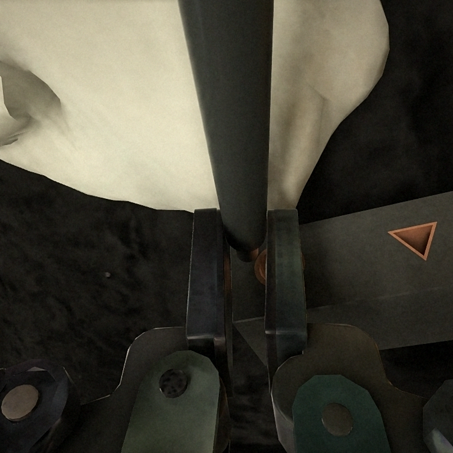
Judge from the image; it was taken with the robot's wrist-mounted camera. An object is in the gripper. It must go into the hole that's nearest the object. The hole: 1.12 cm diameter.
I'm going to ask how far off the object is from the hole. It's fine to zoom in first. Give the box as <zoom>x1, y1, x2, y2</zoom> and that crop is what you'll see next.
<zoom>150, 140, 330, 320</zoom>
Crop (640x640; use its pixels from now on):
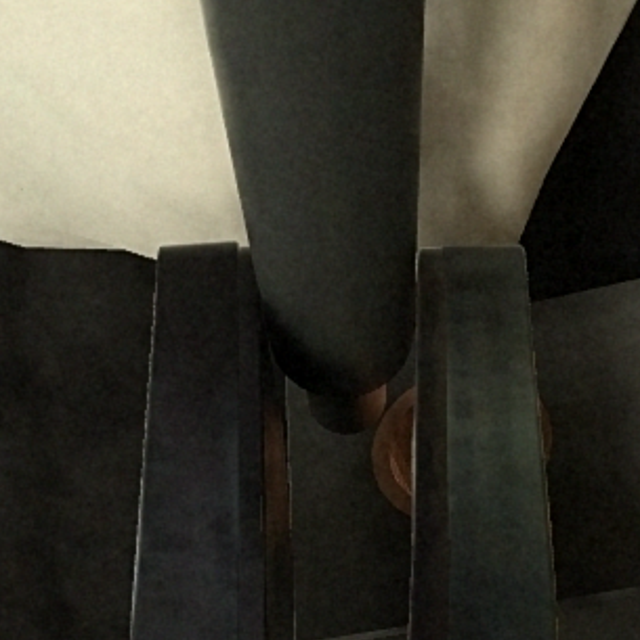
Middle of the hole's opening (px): (460, 444)
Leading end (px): (346, 398)
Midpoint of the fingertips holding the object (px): (362, 336)
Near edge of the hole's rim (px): (489, 501)
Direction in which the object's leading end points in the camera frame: [0.08, 0.42, 0.90]
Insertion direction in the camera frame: [0.32, 0.59, 0.74]
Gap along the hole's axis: 4 mm
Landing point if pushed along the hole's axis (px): (360, 425)
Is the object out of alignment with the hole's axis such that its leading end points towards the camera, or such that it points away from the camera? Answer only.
Away
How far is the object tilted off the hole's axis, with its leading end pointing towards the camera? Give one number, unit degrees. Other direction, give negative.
-18
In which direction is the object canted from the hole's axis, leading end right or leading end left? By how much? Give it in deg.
Left, 9 degrees
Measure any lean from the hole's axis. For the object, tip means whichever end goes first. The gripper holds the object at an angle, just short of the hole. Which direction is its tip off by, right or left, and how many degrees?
Left, 9 degrees
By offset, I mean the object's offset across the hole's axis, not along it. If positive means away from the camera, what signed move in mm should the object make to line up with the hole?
-6 mm
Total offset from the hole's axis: 8 mm
